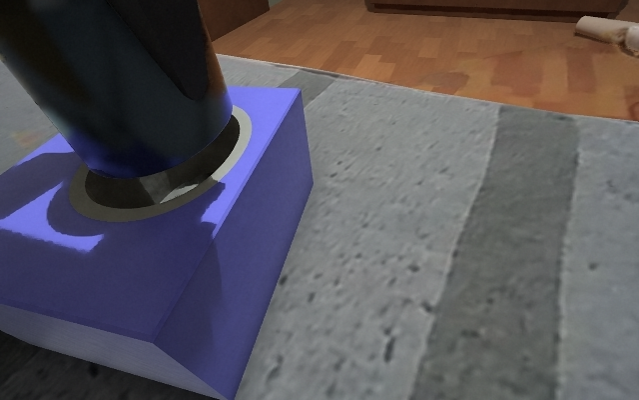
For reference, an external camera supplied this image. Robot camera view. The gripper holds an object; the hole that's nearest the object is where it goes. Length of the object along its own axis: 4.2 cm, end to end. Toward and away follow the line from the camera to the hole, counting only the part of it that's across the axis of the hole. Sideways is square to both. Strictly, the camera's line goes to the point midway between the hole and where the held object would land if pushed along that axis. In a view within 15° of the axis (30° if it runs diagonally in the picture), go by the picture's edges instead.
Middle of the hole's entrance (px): [168, 148]
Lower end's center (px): [165, 126]
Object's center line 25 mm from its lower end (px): [101, 8]
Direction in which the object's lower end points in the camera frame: [0.10, 0.69, 0.72]
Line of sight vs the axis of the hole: 60°
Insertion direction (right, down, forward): [0.08, 0.69, 0.72]
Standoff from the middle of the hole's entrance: 0.6 cm
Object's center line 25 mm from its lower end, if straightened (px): [103, 8]
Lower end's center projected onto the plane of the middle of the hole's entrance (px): [175, 146]

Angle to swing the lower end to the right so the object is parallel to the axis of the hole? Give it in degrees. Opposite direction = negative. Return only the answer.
-1

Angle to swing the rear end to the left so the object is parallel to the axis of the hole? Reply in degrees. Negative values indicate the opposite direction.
-1

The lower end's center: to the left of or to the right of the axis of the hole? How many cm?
Right, 0.2 cm

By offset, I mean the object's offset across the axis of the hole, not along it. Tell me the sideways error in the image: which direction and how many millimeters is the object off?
Right, 2 mm
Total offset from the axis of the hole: 0.2 cm
